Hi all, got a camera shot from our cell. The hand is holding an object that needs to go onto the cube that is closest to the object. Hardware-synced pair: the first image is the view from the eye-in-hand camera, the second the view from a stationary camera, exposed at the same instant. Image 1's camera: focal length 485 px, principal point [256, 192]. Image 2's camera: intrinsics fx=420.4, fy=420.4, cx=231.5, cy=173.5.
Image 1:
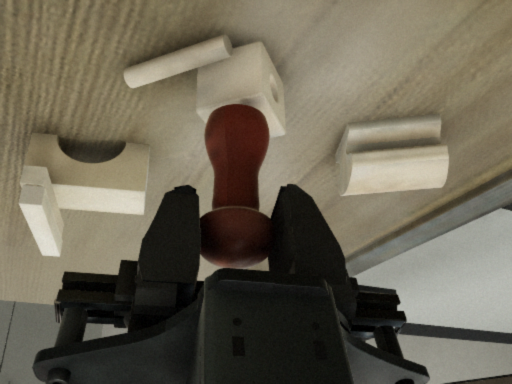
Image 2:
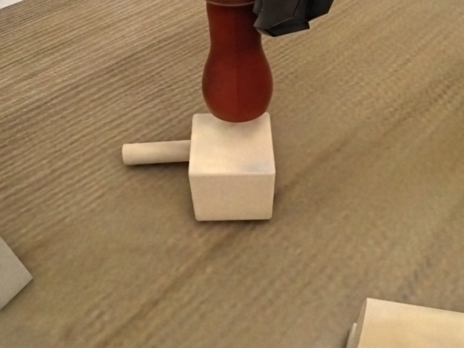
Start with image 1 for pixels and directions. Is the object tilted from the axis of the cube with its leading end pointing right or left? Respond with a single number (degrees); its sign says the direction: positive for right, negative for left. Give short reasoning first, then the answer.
Leading end at [237, 120]
50 mm back along its center line: [235, 243]
If it were straight, that would be at [236, 242]
The difference has a component of 1.8 px left
At about 2.96 px/mm, that's 1.8 / 2.96 = 0.6 mm
Its rear end leans asin(0.6 / 50) = 1° that way, so its leading end points right
Answer: 1
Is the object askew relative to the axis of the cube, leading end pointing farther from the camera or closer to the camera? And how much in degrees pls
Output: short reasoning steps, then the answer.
If it were straight, the object would be seen about 55° from end-on
It's seen about 55° from end-on
Its rear end leans 55 - 55 = 0°
Answer: 0°
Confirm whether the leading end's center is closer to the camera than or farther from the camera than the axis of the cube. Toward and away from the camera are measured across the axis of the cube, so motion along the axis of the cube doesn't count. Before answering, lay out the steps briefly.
Image 1: leading end at [237, 120], cube at [242, 124]
Image 2: leading end at [238, 102], cube at [231, 139]
Let g be the gap along the axis, d the offset away from image 1's camera, and s the offset to the right in image 1
s ≈ -2.0 mm
In image 1 it looks -1.5 mm out along the axis: 0.82 g + 0.57 d = -1.5
In image 2 it looks 12.9 mm out along the axis: 0.72 g - 0.64 d - 0.27 s = 12.9
Solving: g = 6.5 mm, d = -12.0 mm
Answer: closer
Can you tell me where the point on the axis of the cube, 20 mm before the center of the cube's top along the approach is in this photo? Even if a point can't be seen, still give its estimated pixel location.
[242, 166]
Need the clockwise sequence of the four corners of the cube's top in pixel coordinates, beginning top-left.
[194, 112], [262, 95], [286, 136], [225, 149]
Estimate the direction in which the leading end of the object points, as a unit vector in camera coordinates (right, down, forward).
[0.00, -0.89, 0.45]
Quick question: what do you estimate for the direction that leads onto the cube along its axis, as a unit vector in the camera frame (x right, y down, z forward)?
[-0.01, -0.89, 0.46]
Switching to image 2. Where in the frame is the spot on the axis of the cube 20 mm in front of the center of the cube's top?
[229, 93]
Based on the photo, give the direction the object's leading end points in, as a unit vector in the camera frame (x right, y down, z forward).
[0.04, 0.66, 0.75]
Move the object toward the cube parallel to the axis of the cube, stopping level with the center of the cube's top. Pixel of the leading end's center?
[238, 116]
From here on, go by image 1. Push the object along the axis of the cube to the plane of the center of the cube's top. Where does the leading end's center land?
[237, 107]
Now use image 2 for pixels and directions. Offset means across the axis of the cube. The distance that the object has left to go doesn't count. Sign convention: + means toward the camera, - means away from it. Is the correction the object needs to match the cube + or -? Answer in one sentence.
The correction is +.
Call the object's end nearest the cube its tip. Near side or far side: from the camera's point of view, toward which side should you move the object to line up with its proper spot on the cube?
Near side
